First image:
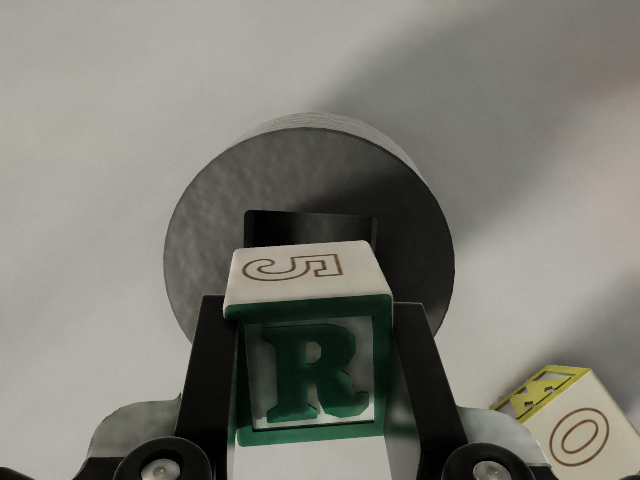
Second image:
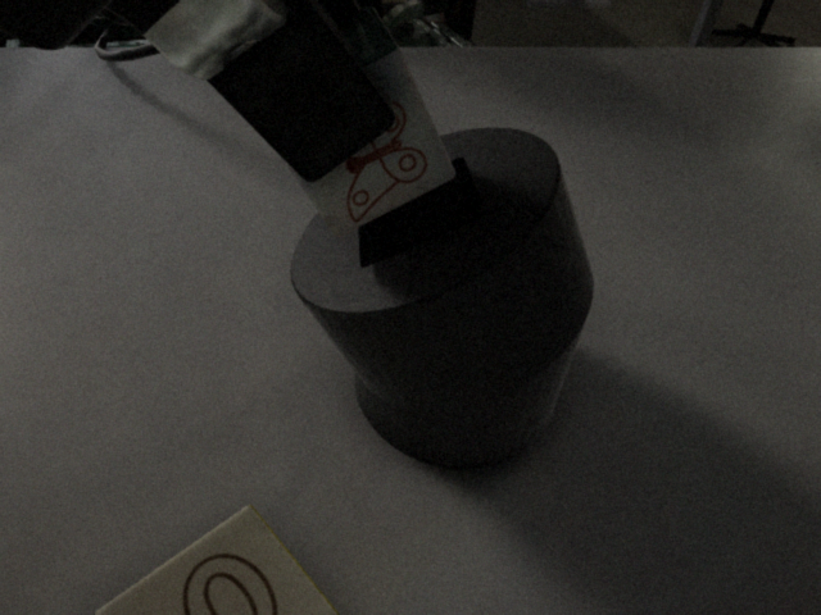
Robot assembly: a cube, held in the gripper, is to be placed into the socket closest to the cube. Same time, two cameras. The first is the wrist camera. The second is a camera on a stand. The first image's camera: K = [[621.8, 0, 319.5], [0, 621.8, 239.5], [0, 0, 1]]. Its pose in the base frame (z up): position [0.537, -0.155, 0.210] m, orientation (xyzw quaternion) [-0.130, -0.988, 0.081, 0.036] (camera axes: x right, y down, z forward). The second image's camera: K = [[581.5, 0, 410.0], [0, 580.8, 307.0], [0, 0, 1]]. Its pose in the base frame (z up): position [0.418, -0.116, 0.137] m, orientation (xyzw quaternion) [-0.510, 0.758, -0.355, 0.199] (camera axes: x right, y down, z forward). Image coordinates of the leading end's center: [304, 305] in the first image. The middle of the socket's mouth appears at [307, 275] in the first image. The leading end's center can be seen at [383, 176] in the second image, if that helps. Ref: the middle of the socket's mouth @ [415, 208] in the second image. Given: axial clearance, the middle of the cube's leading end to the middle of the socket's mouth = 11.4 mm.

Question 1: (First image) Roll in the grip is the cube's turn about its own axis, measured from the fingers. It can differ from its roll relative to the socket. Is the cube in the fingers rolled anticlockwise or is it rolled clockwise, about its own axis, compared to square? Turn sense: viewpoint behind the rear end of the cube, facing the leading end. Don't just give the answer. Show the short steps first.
Across its leading end, its midline runs from [237, 310] to [370, 300]
Square in the fingers, that would run from [237, 303] to [370, 307]
So it's rolled about 6° anticlockwise
Answer: anticlockwise
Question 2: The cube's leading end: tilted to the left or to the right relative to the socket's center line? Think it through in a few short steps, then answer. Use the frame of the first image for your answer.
Leading end at [304, 305]
30 mm back along its center line: [310, 371]
If it were straight, that would be at [294, 370]
The difference has a component of 16.3 px to the right
At about 5.47 px/mm, that's 16.3 / 5.47 = 3.0 mm
Its rear end leans asin(3.0 / 30) = 6° that way, so its leading end points to the left
Answer: left
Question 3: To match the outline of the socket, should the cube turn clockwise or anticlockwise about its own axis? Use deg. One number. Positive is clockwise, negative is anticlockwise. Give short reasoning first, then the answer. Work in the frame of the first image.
Across its leading end, its midline runs from [237, 310] to [370, 300]
Matched to the socket, that would run from [237, 304] to [370, 306]
So it's rolled about 5° anticlockwise
Answer: +5
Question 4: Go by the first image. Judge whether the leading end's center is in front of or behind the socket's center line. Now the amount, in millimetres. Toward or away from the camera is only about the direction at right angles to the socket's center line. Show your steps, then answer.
The first image: leading end at [304, 305], socket at [307, 275]
The second image: leading end at [383, 176], socket at [415, 208]
Let g be the gap along the axis, d the offset away from the first image's camera, and s the offset to the right in the first image
s ≈ 0.4 mm
In the first image it looks 7.0 mm out along the axis: 0.35 g + 0.94 d = 7.0
In the second image it looks 10.2 mm out along the axis: 0.88 g + 0.11 d - 0.47 s = 10.2
Solving: g = 11.4 mm, d = 3.2 mm
Answer: behind, 3.2 mm
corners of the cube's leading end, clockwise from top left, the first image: [231, 247], [368, 238], [372, 358], [243, 368]
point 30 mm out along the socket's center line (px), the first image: [299, 327]
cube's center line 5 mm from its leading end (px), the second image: [374, 159]
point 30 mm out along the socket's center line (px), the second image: [359, 99]
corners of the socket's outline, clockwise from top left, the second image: [357, 203], [463, 155], [487, 215], [360, 270]
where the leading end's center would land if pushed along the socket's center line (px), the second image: [403, 213]
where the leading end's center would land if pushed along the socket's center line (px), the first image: [307, 287]
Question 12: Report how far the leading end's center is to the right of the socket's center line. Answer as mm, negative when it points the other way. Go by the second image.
-3.1
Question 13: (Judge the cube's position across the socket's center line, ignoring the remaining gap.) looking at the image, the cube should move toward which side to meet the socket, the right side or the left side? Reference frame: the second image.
the right side
